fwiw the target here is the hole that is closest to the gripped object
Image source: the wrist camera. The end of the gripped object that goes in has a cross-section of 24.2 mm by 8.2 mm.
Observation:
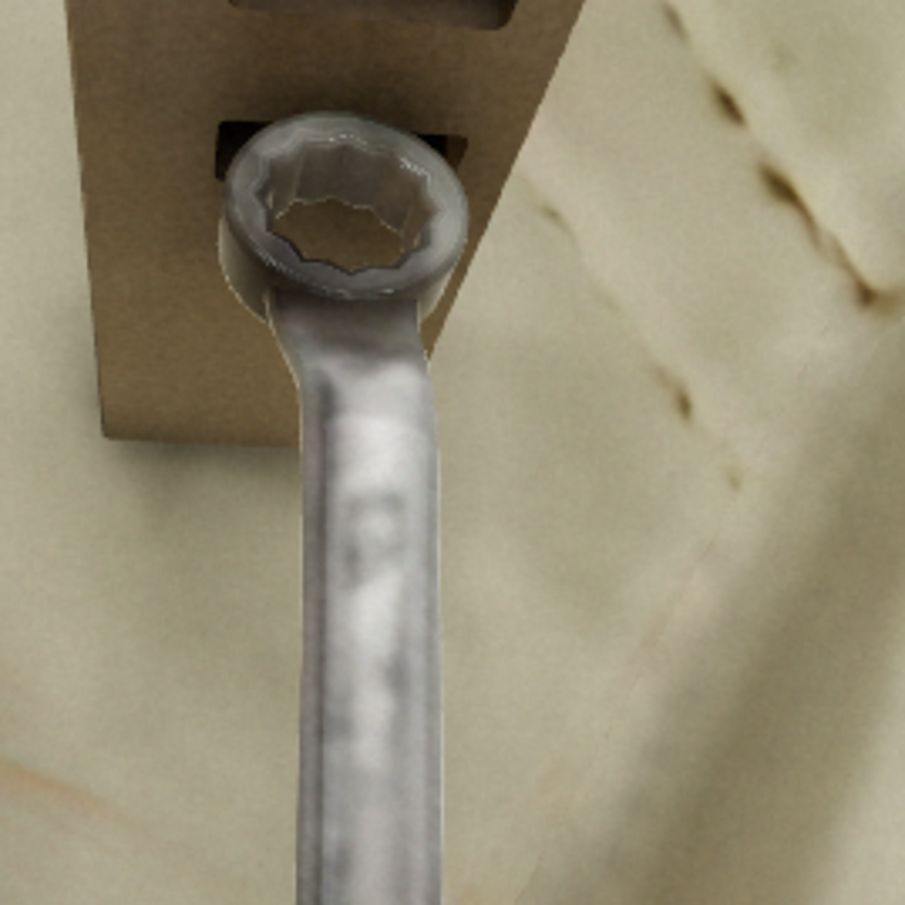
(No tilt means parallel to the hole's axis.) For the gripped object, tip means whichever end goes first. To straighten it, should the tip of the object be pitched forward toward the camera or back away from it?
The tip should be pitched forward toward the camera.

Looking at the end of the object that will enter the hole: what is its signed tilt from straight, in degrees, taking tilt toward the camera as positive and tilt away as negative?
-8.4°

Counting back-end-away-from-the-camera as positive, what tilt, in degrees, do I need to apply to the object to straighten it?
8.4 degrees

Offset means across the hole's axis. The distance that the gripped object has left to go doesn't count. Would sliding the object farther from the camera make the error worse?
No

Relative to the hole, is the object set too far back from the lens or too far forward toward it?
Too far forward toward the lens, 4 mm.
